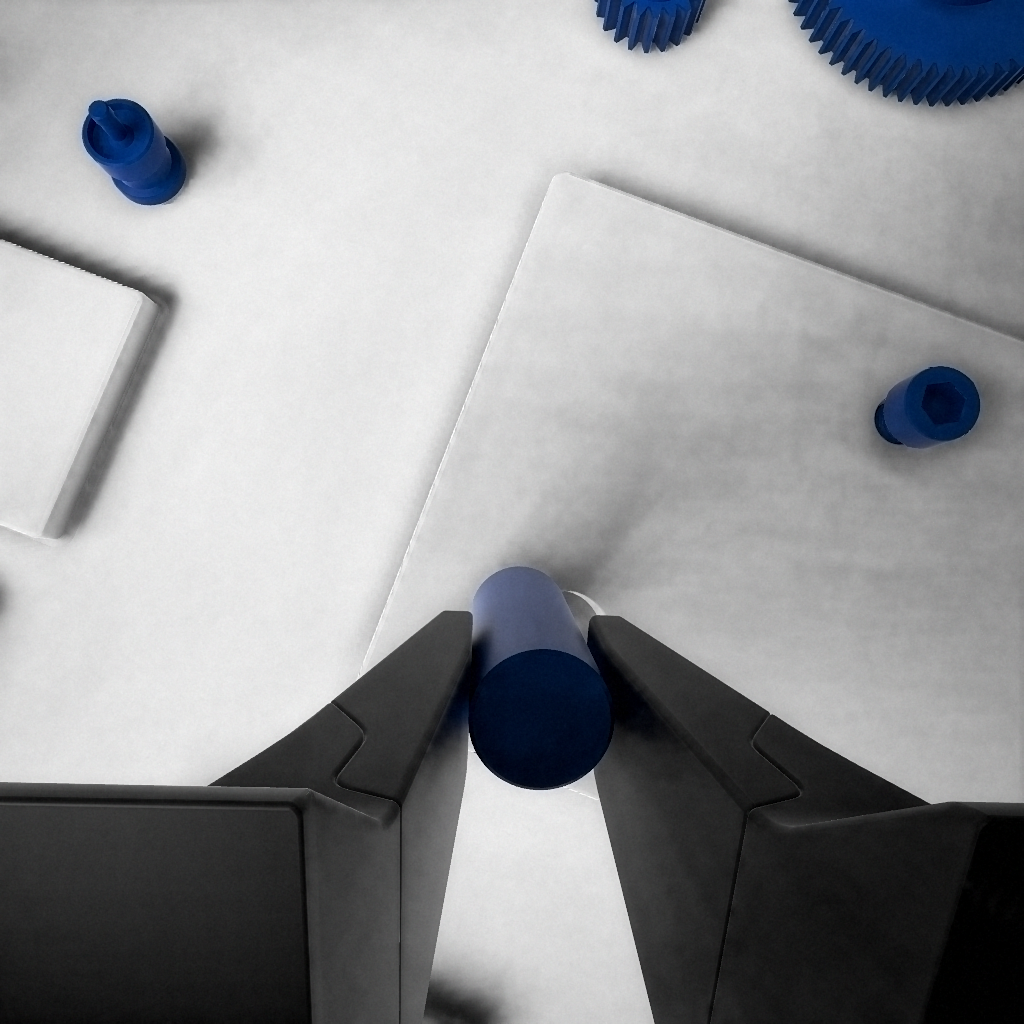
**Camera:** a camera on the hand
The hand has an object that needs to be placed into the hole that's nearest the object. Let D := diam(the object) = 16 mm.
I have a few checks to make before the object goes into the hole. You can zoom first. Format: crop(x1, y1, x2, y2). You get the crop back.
crop(430, 460, 720, 750)
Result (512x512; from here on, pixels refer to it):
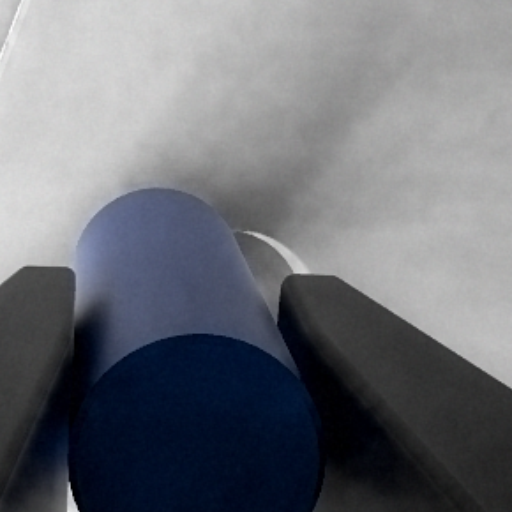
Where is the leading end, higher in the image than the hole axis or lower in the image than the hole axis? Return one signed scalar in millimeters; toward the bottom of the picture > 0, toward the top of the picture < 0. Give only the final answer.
-4.8
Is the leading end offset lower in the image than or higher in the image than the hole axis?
higher
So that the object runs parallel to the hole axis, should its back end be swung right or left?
left
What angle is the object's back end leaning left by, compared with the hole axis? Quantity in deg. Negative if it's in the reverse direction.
-2
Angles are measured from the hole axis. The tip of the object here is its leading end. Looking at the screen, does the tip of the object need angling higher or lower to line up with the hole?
Lower
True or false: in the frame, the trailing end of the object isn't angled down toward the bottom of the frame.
False
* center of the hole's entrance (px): x=235, y=315
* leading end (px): x=156, y=269
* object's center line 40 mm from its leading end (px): x=187, y=412
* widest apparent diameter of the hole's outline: 171 px
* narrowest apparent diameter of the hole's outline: 167 px
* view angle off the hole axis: 6°
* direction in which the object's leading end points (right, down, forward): [-0.04, -0.12, 0.99]
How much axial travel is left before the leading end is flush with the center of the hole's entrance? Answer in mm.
Can't tell exactly from nearly end-on: roughly 0 to 12 mm. A side view would settle it.
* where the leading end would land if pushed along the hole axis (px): x=155, y=267
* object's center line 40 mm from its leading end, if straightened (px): x=170, y=290
